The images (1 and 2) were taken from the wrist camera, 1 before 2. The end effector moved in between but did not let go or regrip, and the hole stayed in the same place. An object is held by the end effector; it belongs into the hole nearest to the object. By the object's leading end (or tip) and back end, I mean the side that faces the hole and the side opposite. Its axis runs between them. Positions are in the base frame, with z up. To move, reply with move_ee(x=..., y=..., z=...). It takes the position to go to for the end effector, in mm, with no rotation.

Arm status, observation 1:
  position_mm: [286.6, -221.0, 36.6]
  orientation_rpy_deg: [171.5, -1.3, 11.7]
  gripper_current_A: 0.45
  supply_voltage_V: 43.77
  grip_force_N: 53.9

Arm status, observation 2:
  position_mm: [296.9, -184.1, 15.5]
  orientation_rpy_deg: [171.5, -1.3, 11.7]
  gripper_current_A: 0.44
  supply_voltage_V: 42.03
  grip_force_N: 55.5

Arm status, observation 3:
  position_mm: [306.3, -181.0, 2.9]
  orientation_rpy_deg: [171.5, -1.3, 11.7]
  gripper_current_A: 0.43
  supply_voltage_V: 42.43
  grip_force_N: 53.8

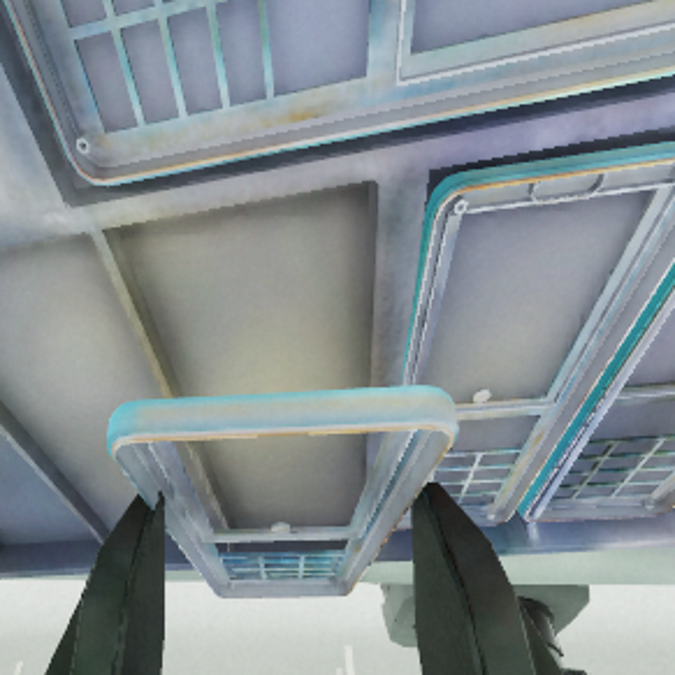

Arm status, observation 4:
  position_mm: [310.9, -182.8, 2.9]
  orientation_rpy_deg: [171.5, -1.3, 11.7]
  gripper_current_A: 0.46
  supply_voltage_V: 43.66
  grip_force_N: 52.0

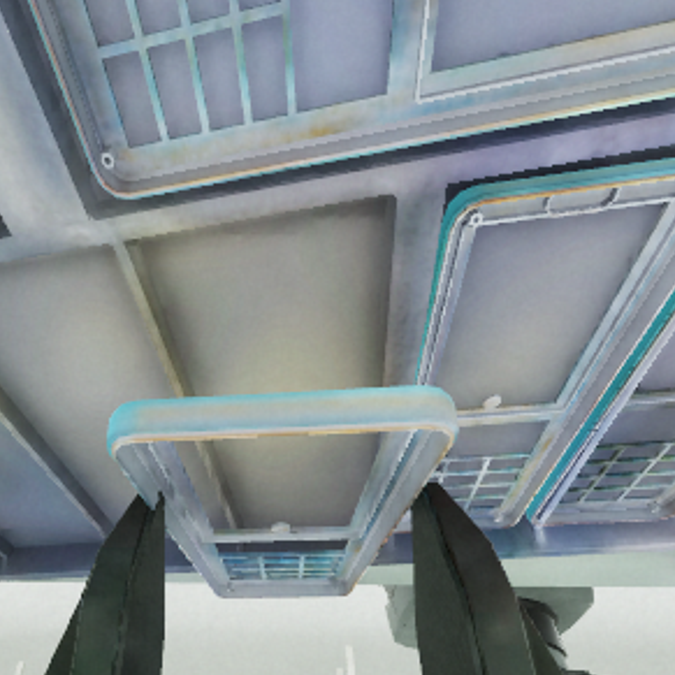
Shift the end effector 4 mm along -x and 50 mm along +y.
move_ee(x=306.9, y=-132.8, z=2.9)
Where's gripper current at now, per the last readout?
0.46 A
